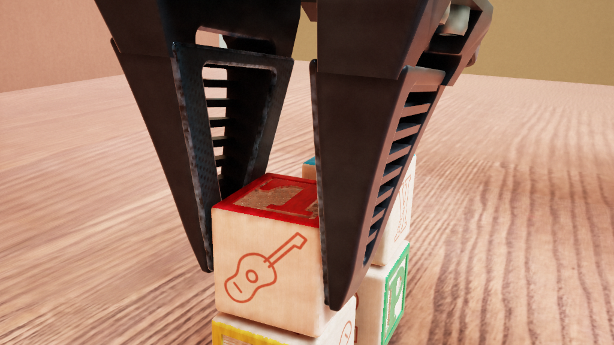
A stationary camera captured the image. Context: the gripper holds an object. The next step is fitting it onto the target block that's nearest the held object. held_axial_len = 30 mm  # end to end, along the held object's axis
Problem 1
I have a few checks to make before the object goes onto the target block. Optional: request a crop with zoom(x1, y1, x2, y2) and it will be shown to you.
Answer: zoom(160, 85, 420, 345)
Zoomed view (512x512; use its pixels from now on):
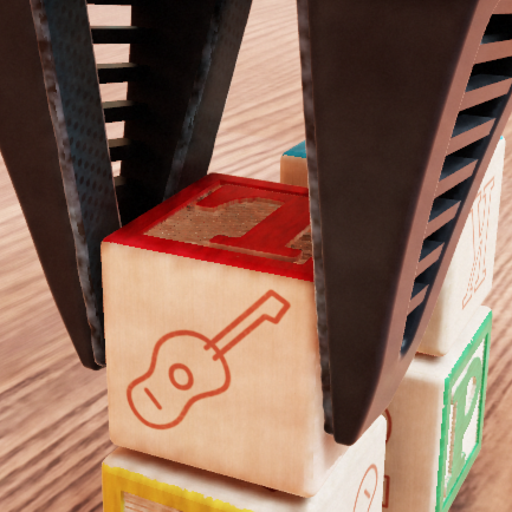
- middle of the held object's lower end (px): (256, 417)
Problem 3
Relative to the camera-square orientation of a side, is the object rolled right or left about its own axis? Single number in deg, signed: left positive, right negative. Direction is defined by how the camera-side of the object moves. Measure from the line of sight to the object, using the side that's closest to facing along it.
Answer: 25
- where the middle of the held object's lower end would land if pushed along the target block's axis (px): (256, 429)
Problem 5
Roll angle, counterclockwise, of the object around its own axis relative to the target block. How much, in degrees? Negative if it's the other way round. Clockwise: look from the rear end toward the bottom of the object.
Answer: 3
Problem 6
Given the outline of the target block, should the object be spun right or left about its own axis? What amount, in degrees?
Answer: 3° left
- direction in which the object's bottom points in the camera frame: [-0.01, 0.95, 0.32]
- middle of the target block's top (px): (249, 434)
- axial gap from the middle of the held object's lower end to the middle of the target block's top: 1.9 mm
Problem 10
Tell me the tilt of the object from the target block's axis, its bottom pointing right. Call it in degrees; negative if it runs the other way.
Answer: 1
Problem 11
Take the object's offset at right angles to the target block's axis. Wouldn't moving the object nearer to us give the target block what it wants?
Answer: Yes
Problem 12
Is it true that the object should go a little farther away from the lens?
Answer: No
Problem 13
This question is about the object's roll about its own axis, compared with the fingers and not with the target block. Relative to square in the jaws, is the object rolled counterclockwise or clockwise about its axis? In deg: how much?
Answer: 2° counterclockwise
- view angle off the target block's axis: 58°
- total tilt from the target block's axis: 1°
